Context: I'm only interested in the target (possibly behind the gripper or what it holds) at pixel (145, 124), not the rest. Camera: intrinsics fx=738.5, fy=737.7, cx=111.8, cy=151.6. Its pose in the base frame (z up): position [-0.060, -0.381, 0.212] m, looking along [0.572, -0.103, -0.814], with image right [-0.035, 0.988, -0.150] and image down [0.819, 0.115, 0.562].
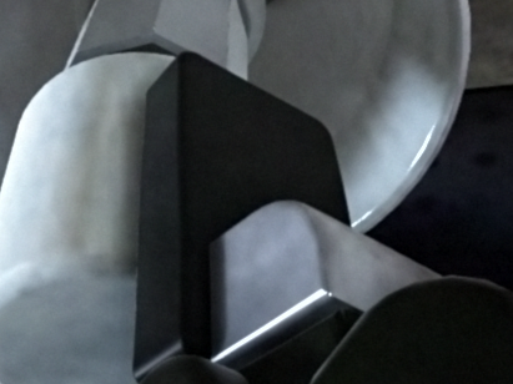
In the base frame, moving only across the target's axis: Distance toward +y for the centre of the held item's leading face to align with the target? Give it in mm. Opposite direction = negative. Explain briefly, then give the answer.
Move to the right ≈ -0.2 mm, along [0.11, 0.99, 0.00]
Move further from the camera ≈ -0.8 mm, along [0.99, -0.11, 0.00]
y: -0.2 × 0.99 + -0.8 × -0.11 = -0.1 mm
=> -0.1
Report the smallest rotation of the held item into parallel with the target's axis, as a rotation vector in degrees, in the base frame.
[3, -8, 0]
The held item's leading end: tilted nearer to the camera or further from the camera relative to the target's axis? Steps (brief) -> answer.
Leading end at [142, 149]
30 mm back along its center line: [122, 333]
If it were straight, that would be at [109, 307]
The difference has a component of 23.9 px further from the camera
At about 6.39 px/mm, that's 23.9 / 6.39 = 3.7 mm
Its tail end leans asin(3.7 / 30) = 7° that way, so its leading end points nearer to the camera
=> nearer
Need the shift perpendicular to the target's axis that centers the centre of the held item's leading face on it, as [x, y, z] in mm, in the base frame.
[-0.8, -0.1, 0.0]
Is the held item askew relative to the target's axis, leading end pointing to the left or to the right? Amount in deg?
4° left
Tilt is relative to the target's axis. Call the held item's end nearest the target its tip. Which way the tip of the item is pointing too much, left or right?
It points too much to the left.
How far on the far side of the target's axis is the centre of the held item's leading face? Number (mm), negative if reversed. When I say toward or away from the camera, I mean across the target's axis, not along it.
+0.8
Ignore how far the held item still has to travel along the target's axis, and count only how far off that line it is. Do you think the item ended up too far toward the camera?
No
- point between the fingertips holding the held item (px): [150, 193]
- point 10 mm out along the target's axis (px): [137, 164]
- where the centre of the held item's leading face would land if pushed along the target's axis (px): [146, 129]
